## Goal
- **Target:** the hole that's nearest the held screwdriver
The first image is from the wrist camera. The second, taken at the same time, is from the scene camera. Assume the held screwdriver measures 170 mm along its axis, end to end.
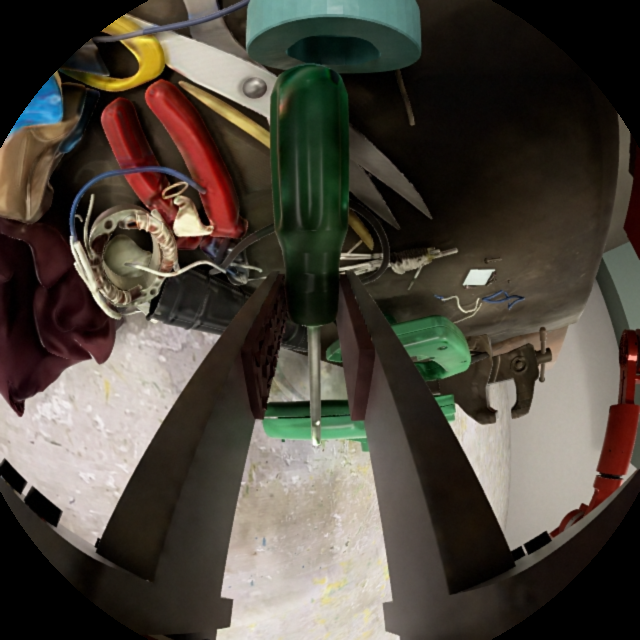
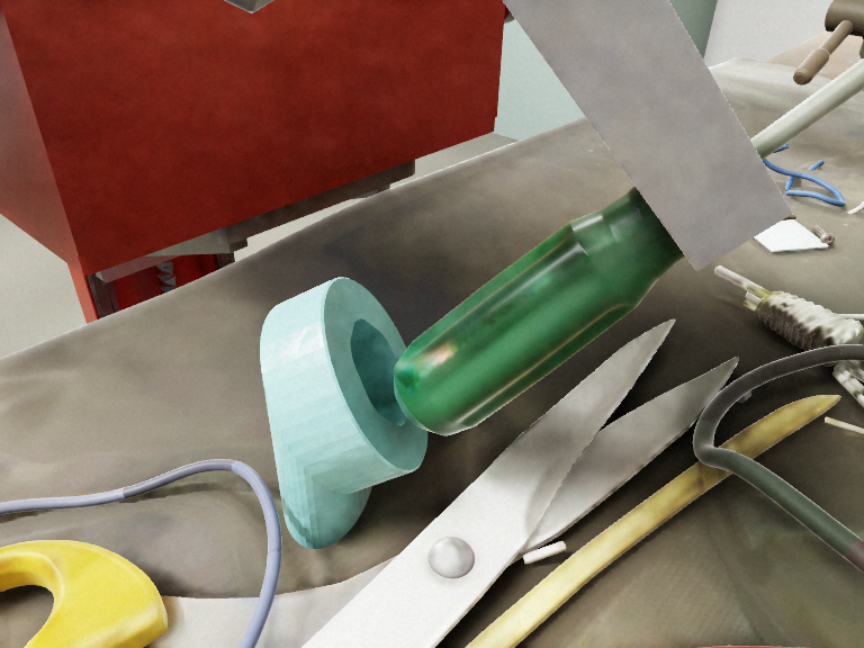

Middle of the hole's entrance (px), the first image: [333, 52]
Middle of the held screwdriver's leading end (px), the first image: [309, 71]
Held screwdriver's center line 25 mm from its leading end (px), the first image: [309, 125]
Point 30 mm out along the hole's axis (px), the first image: [333, 127]
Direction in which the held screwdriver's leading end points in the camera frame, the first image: [-0.01, -0.93, -0.38]
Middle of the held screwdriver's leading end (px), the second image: [411, 407]
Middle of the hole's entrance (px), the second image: [380, 371]
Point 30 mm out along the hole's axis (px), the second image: [479, 331]
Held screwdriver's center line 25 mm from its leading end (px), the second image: [480, 355]
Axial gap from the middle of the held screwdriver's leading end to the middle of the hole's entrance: 5.3 mm
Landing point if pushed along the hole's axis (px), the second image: [394, 413]
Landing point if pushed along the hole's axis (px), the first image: [309, 59]
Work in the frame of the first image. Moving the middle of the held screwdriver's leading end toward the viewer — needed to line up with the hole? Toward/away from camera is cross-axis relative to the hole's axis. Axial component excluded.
Yes
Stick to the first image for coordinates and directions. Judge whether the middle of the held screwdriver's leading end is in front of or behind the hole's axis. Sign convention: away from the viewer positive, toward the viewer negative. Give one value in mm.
8.9
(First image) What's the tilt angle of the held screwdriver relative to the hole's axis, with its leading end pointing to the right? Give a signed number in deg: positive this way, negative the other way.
-1
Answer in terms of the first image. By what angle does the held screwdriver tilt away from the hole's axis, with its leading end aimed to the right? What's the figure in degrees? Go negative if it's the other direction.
-1
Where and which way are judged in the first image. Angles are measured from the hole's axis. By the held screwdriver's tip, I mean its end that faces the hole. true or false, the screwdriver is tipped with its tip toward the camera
false
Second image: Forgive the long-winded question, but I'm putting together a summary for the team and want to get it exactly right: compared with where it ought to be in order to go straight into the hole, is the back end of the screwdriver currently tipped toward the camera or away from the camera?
Toward
